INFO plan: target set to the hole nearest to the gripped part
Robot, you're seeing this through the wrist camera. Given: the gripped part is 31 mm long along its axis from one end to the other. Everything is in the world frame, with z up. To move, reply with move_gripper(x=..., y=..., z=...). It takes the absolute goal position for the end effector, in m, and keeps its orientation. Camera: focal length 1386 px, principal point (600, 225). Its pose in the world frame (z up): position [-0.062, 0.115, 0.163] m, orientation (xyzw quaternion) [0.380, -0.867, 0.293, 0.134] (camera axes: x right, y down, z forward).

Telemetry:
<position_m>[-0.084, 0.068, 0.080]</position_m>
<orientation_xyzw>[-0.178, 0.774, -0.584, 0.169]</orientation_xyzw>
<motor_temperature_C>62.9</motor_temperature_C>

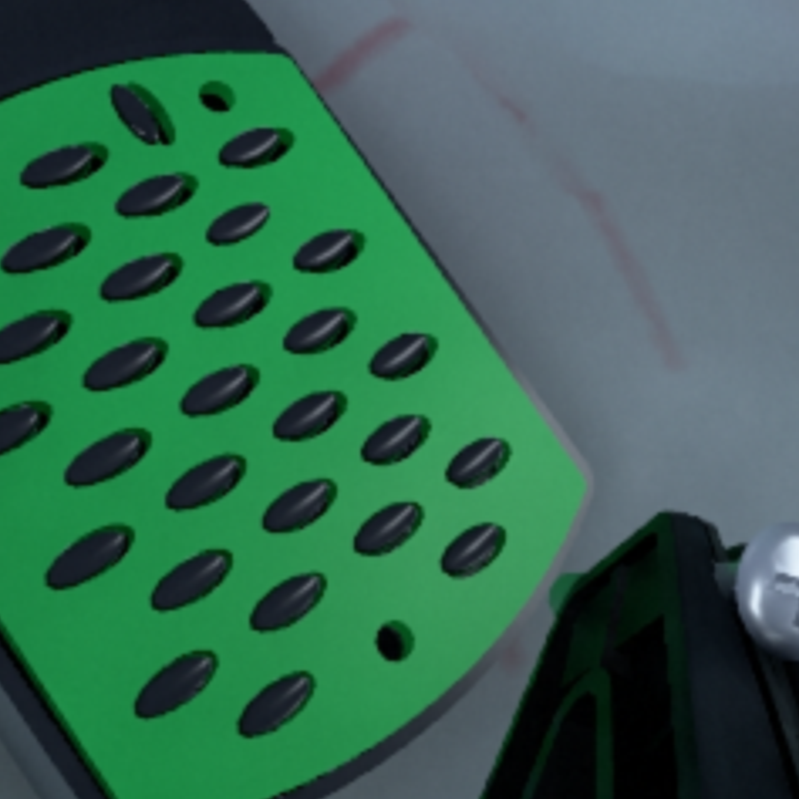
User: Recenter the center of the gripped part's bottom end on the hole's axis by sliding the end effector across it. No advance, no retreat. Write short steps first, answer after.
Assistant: Now at [-0.084, 0.068, 0.080]
Move by [0.001, -0.005, 0.000]
x: -0.084 + 0.001 = -0.083
y: 0.068 - 0.005 = 0.063
z: 0.080 + 0.000 = 0.080
Answer: move_gripper(x=-0.083, y=0.063, z=0.080)
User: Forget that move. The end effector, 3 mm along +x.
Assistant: move_gripper(x=-0.081, y=0.068, z=0.080)
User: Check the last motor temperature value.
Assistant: 62.9 C
